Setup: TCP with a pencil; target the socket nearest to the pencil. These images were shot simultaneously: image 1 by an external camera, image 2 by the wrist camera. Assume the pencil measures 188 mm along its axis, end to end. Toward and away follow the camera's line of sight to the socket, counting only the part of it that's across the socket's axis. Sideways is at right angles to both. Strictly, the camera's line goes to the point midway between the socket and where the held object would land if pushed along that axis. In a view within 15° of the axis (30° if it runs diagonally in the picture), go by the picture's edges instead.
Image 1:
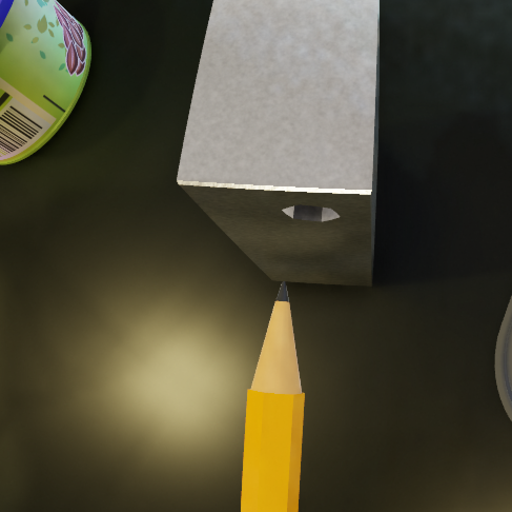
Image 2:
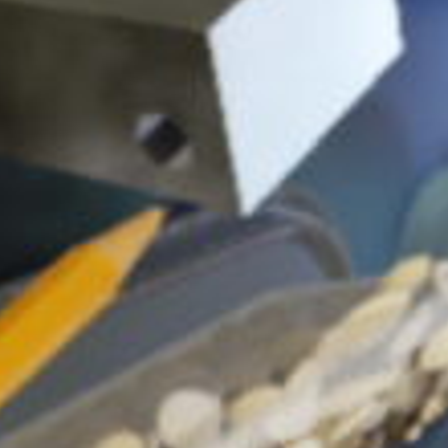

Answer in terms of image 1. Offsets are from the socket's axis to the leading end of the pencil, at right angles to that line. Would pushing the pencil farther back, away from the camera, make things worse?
No
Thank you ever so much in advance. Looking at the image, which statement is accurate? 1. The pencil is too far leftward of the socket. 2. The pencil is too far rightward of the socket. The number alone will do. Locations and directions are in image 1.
1
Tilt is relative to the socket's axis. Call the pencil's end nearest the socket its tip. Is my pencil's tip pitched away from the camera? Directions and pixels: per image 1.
No.
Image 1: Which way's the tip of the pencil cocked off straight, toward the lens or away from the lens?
Toward
